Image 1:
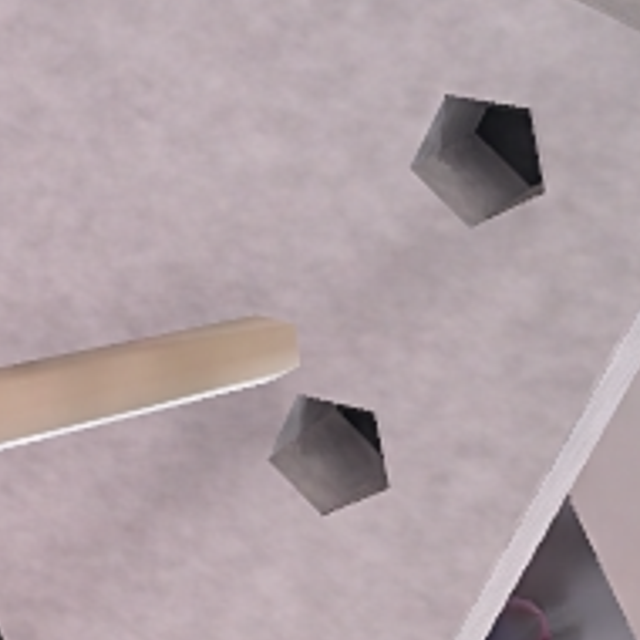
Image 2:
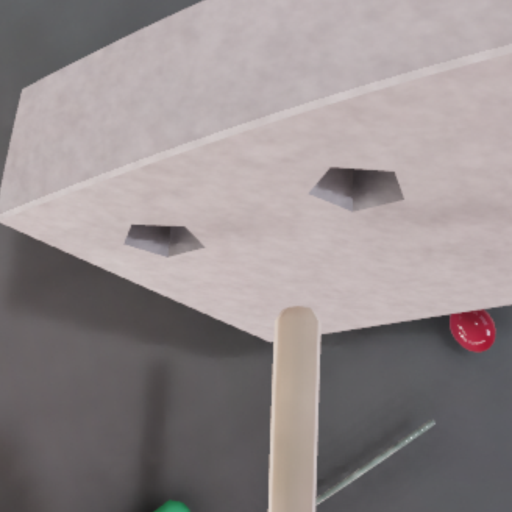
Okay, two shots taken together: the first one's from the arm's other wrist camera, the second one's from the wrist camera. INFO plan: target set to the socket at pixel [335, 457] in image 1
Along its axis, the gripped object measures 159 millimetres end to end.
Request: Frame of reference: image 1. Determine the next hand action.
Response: Swing the gripped object's rear end 5° right and 8° down in the image, pivoting on its leading end. Move the gripped object 10.4 mm down in the image. Then guide it straight in.
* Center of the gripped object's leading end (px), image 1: (283, 347)
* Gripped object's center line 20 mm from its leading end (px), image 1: (139, 381)
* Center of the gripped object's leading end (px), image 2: (297, 305)
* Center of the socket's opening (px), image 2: (355, 187)
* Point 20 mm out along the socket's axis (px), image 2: (353, 399)
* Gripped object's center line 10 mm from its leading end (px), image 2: (293, 406)
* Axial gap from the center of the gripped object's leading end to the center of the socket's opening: 8.7 mm
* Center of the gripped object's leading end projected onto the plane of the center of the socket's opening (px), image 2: (300, 226)
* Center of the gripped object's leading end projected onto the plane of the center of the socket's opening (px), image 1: (330, 316)
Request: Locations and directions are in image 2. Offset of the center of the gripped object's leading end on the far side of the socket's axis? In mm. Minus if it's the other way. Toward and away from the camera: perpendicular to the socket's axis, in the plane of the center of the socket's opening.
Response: 9.0
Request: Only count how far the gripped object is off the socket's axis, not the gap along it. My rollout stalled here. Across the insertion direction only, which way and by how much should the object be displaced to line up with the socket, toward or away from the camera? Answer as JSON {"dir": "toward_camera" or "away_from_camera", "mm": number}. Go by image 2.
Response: {"dir": "toward_camera", "mm": 9.0}
